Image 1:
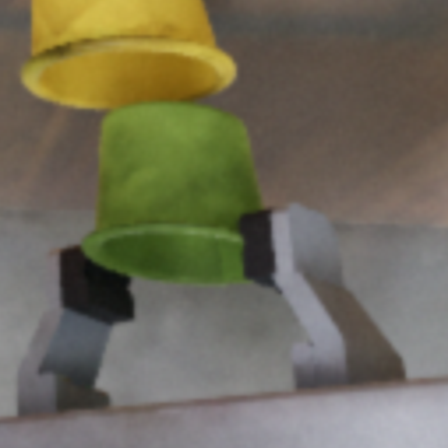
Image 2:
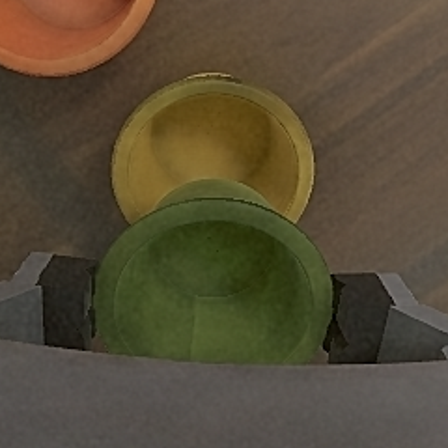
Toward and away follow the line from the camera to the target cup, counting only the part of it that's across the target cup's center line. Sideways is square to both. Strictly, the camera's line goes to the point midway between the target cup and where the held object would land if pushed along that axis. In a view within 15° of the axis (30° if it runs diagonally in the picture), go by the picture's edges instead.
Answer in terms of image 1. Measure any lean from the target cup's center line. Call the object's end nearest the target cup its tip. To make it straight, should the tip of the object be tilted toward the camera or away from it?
The tip should be tilted 3° toward the camera.
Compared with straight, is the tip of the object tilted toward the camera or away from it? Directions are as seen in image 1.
The tip is tilted 3° away from the camera.
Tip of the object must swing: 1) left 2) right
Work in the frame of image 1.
1
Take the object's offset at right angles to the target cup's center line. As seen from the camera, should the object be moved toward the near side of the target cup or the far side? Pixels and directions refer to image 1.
near
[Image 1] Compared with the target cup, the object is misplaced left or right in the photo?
Right
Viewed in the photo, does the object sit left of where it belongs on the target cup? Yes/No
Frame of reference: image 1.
No
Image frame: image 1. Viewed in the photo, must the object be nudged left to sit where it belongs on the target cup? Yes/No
Yes
